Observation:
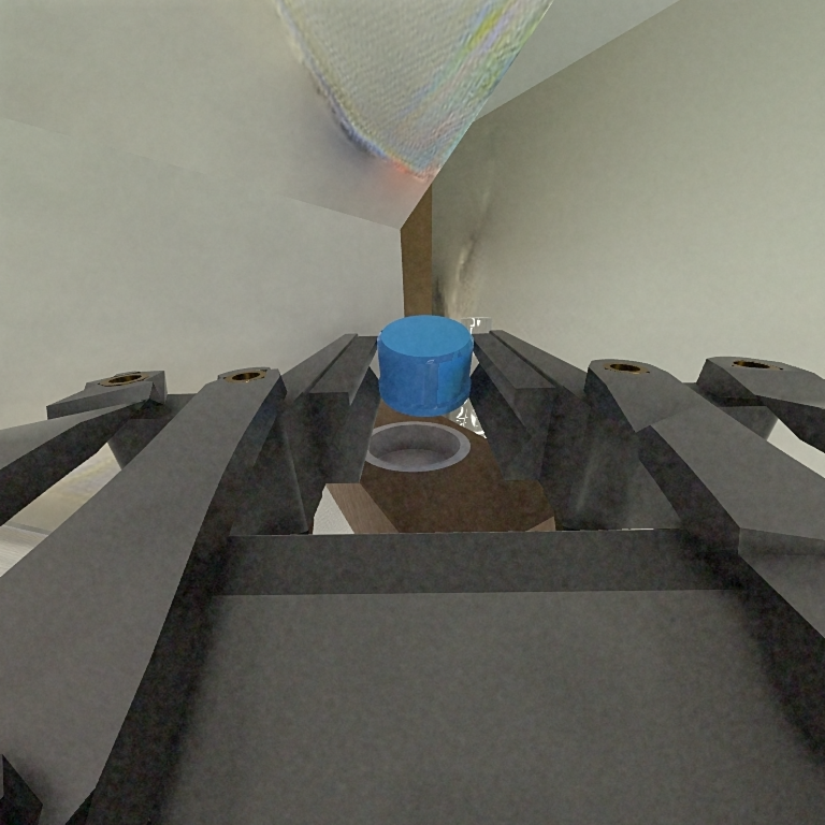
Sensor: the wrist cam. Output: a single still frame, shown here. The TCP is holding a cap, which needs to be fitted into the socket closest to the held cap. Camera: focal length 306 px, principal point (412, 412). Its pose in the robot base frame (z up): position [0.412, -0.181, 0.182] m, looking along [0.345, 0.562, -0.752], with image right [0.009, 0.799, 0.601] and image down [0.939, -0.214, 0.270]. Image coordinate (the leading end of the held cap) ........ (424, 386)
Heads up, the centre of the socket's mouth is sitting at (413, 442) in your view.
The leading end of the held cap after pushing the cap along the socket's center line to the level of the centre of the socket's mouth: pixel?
(424, 446)
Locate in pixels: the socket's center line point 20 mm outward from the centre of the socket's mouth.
(413, 394)
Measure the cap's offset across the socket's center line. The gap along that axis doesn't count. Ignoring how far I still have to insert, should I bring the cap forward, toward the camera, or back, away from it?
I should bring it back.
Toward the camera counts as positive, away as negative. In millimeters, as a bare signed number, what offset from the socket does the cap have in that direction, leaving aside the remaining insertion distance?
4.1
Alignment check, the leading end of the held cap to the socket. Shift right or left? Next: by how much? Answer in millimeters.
4.2 mm left
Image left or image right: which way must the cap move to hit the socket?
Image left
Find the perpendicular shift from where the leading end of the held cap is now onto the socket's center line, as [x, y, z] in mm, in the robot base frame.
[0.0, -0.8, -5.8]
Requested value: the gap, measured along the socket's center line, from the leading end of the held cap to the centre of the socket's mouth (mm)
24.3
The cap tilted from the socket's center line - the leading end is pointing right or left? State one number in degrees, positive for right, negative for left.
0
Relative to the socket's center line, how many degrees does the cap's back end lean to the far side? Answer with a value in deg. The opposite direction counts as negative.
-21
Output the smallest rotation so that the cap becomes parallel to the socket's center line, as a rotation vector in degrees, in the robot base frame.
[0, -17, -13]
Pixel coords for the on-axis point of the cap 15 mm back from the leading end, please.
(424, 349)
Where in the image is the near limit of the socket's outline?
(412, 465)
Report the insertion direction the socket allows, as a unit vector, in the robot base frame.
[1.00, 0.00, 0.00]
